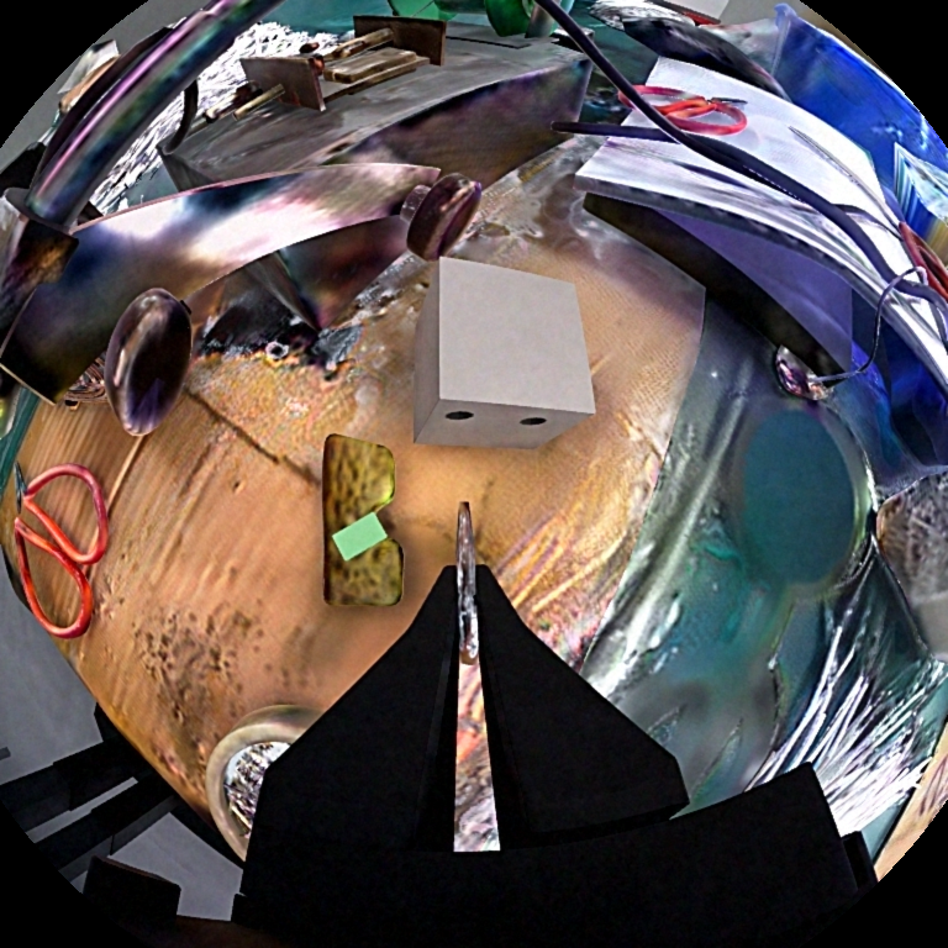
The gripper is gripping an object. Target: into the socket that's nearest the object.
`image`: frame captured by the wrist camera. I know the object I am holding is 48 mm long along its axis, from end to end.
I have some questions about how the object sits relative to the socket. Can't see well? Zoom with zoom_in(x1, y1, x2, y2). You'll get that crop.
zoom_in(350, 370, 660, 680)
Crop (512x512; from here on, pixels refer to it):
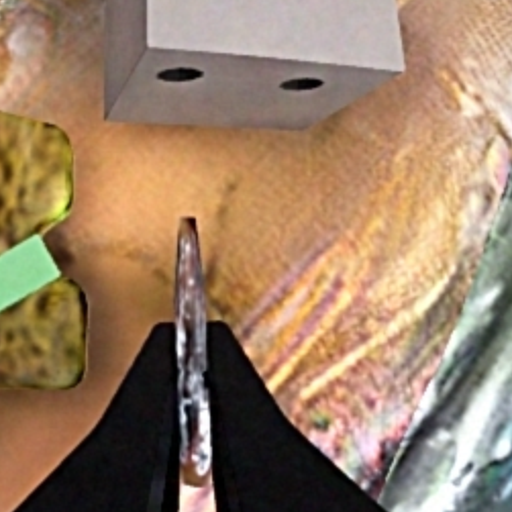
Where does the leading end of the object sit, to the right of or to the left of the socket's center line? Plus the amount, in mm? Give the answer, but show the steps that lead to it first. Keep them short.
Leading end at (187, 216), socket at (179, 75)
Gap along the axis ≈ 23.3 mm
Pushed straight in, it lands at (183, 80)
Its miss has a component of 3.1 px right
Scale that way ≈ 5.94 px/mm
Offset = 3.1 / 5.94 = 0.5 mm
So: 0.5 mm right
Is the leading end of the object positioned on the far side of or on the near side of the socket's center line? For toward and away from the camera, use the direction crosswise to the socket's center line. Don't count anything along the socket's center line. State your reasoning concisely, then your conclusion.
Leading end at (187, 216), socket at (179, 75)
Gap along the axis ≈ 23.3 mm
Pushed straight in, it lands at (183, 80)
Its miss has a component of 5.7 px to the far side
Scale that way ≈ 2.0 px/mm
Offset = 5.7 / 2.0 = 2.8 mm
So: far side
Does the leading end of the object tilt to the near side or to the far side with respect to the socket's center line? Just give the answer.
near side
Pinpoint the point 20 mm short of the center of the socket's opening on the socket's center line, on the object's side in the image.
(183, 193)
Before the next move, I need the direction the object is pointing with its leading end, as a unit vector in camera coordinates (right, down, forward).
[-0.03, -1.00, -0.04]
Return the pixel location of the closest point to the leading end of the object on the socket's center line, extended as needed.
(184, 214)
